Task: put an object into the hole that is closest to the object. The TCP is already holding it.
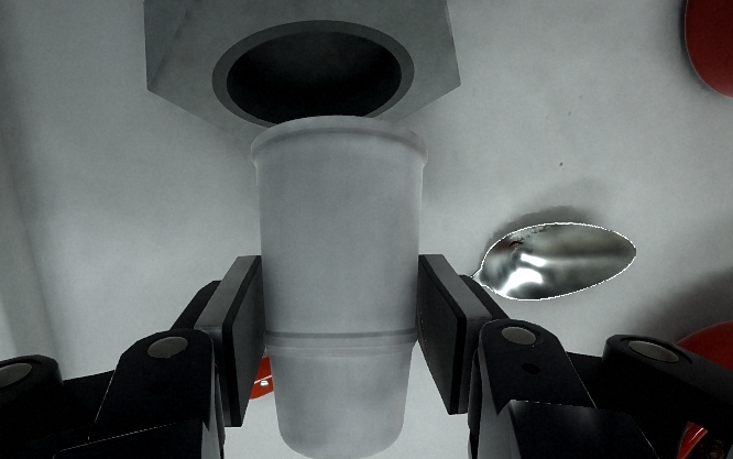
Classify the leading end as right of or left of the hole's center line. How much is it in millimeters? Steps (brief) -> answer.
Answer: Leading end at (340, 154), hole at (316, 89)
Gap along the axis ≈ 19.1 mm
Pushed straight in, it lands at (332, 88)
Its miss has a component of 16.0 px right
Scale that way ≈ 3.68 px/mm
Offset = 16.0 / 3.68 = 4.3 mm
=> right, 4.3 mm
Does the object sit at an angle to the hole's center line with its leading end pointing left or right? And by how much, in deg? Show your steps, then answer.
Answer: Leading end at (340, 154)
50 mm back along its center line: (341, 348)
If it were straight, that would be at (363, 347)
The difference has a component of 22.0 px left
At about 4.08 px/mm, that's 22.0 / 4.08 = 5.4 mm
Its tail end leans asin(5.4 / 50) = 6° that way, so its leading end points right
=> right, 6°
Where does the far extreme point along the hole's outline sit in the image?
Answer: (322, 126)
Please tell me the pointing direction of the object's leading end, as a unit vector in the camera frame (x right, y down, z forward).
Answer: [-0.01, -0.99, 0.16]
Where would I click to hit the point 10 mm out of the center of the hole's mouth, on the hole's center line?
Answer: (320, 123)
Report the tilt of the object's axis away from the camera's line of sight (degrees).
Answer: 69°
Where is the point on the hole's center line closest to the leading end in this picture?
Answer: (324, 155)
